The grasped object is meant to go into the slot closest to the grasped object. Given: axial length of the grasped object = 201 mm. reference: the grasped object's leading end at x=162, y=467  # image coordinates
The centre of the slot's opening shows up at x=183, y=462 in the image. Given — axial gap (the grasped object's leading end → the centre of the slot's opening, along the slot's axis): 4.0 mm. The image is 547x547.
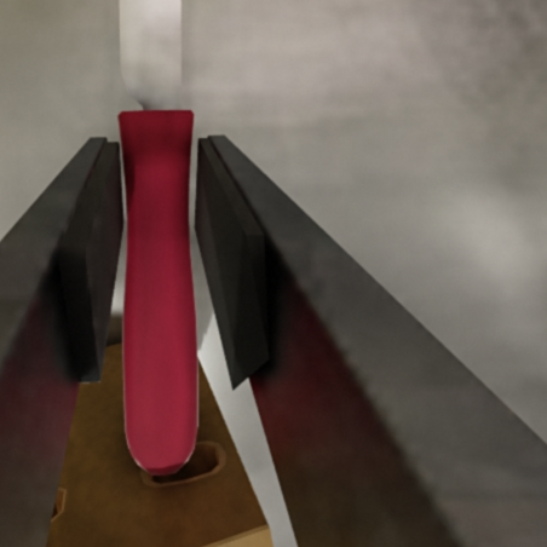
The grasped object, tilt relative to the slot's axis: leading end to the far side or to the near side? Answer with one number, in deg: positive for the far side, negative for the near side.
6
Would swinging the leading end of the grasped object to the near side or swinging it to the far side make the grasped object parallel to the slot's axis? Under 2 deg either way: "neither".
Near side
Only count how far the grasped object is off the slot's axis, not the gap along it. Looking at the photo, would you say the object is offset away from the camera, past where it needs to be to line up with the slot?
No
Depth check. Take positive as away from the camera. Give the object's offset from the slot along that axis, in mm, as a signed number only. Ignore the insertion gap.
-3
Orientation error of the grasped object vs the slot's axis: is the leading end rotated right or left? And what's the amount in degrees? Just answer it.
10 deg left
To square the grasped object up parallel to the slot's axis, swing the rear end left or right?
Left
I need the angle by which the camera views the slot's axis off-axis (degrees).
42
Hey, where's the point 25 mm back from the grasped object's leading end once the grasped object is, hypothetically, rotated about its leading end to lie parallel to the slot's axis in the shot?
x=144, y=385
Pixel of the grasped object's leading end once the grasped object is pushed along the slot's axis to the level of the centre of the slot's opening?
x=165, y=480
